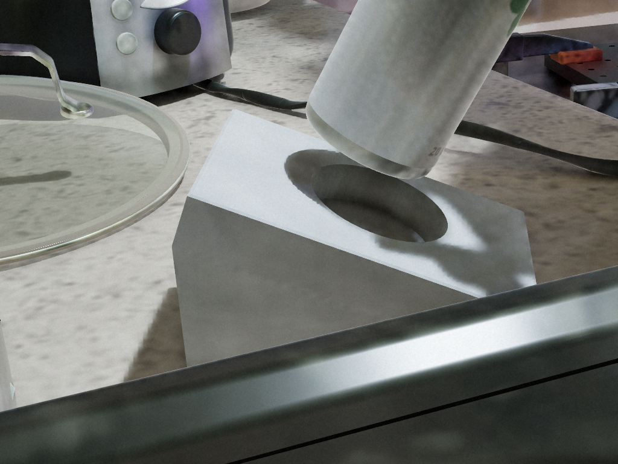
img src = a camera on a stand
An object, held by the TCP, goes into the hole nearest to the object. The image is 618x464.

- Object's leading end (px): x=364, y=144
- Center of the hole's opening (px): x=379, y=201
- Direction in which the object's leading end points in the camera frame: [-0.44, 0.81, 0.39]
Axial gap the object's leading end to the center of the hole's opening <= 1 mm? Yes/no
No
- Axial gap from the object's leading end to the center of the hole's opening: 14 mm
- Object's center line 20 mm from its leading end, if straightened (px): x=385, y=89
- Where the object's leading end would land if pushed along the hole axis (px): x=350, y=181
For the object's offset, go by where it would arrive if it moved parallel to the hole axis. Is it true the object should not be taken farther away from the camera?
Yes
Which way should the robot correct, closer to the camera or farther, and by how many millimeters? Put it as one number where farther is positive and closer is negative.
-6 mm
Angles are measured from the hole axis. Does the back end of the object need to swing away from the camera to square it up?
No
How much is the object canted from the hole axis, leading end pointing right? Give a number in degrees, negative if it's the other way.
-7.0
